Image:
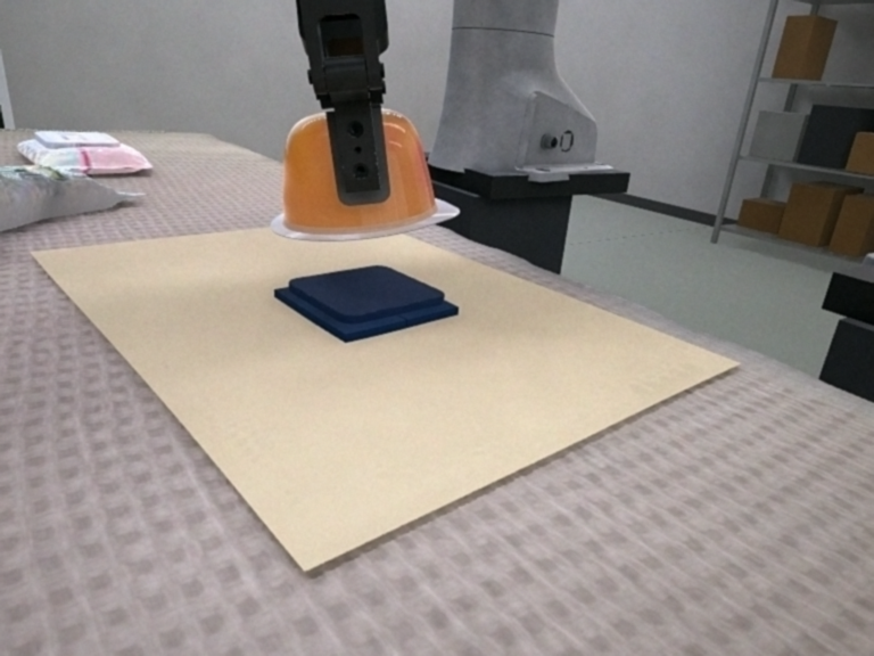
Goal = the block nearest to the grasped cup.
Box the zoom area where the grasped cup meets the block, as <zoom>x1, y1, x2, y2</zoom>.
<zoom>200, 120, 490, 410</zoom>
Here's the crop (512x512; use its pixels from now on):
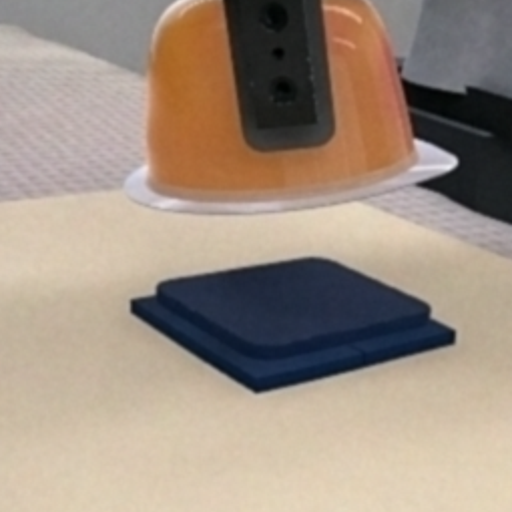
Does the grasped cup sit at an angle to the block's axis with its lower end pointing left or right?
right
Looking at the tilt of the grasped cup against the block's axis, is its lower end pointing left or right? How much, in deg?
8° right
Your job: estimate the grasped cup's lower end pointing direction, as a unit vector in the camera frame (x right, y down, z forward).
[0.07, 0.91, 0.41]
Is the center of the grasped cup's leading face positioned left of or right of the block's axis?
left
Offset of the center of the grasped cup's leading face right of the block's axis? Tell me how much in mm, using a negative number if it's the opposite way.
-1.4
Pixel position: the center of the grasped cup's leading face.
[292, 170]
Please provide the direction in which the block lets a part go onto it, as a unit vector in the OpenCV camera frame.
[-0.07, 0.92, 0.38]
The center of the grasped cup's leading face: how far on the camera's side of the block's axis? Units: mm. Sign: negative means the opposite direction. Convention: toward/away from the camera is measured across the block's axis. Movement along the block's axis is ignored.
-10.6
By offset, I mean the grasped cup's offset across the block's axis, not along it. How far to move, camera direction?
10.6 mm toward the camera.
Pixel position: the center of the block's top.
[293, 295]
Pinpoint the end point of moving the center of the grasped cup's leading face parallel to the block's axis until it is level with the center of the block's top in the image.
[289, 283]
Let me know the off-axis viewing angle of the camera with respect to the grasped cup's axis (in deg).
77
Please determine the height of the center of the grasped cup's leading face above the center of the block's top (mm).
32.9
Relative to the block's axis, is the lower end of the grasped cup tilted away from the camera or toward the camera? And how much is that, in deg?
1° away
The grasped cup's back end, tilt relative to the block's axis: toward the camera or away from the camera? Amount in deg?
1° toward
